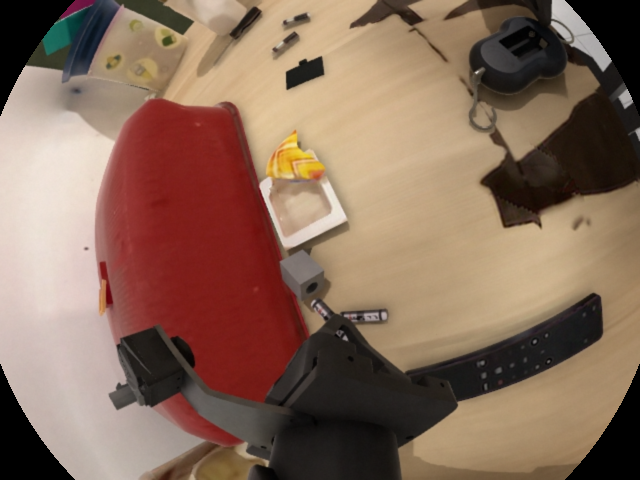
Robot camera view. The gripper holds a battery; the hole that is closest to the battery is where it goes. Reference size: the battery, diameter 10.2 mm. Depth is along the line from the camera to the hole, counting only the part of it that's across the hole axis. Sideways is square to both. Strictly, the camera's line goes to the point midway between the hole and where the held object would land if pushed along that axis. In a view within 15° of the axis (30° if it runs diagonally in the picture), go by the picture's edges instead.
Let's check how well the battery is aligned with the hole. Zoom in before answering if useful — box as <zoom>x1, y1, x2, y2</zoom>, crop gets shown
<zoom>270, 230, 370, 330</zoom>
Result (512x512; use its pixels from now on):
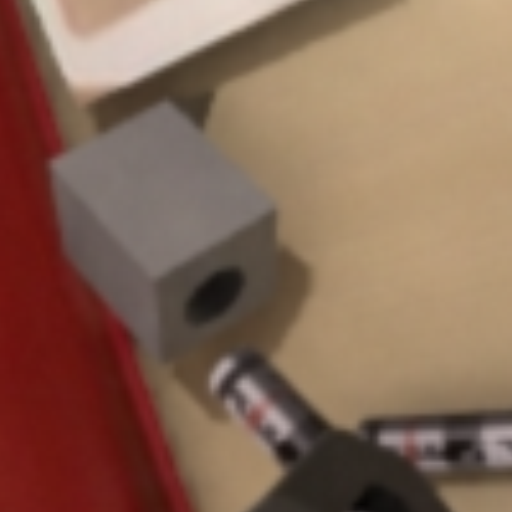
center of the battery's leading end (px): (228, 363)
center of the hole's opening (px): (215, 296)
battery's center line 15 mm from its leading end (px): (287, 426)
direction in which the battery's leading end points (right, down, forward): [-0.62, -0.53, 0.58]
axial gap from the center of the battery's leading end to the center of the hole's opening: 9.5 mm
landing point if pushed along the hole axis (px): (194, 325)
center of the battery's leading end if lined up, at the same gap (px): (250, 333)
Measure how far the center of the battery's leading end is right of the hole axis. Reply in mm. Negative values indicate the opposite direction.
-5.9
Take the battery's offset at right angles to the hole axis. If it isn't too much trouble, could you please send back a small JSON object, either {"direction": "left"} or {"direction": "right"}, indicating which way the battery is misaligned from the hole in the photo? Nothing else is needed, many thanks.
{"direction": "left"}
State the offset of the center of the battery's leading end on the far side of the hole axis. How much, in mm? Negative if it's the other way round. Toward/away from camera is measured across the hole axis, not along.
+2.4
